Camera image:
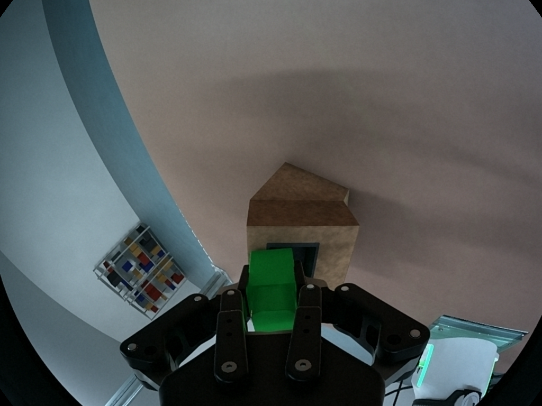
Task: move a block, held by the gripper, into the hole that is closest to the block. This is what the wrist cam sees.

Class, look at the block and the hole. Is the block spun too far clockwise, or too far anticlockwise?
anticlockwise
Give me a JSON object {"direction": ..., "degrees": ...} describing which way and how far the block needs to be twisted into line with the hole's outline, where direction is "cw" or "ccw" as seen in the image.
{"direction": "cw", "degrees": 6}
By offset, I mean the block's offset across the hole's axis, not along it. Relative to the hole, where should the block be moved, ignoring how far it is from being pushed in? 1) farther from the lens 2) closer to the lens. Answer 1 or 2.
1
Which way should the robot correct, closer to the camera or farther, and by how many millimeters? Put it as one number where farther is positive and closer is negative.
+3.2 mm
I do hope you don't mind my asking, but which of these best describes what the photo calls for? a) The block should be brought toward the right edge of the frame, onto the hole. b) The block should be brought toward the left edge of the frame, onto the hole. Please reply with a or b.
a
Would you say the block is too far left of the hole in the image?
Yes
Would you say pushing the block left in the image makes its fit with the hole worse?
Yes
